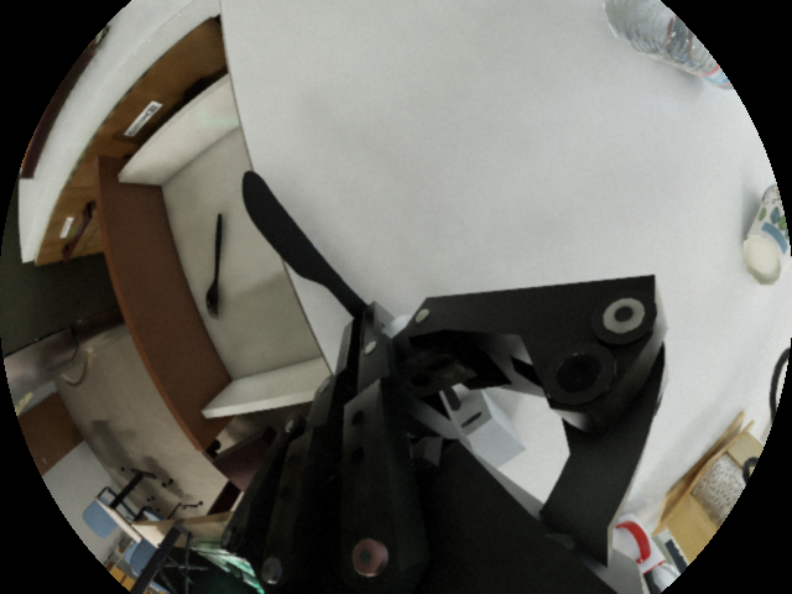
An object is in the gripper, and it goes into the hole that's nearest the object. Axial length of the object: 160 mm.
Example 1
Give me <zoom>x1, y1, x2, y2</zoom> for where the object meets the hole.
<zoom>400, 340, 530, 470</zoom>
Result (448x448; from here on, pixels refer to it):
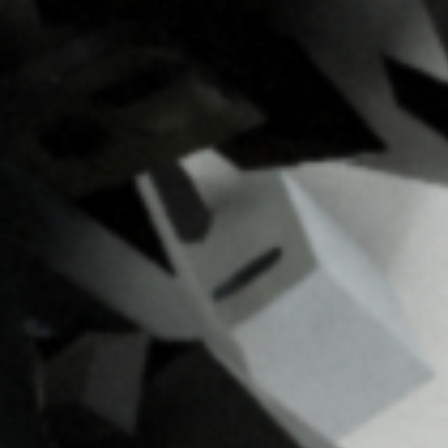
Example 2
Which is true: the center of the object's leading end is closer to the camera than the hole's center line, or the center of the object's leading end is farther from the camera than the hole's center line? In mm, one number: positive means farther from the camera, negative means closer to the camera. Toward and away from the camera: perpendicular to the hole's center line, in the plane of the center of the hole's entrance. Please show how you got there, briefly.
Leading end at (201, 236), hole at (246, 275)
Gap along the axis ≈ 13.6 mm
Pushed straight in, it lands at (251, 280)
Its miss has a component of 7.9 px closer to the camera
Scale that way ≈ 3.53 px/mm
Offset = 7.9 / 3.53 = 2.2 mm
So: -2.2
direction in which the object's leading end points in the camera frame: [0.67, 0.72, 0.19]
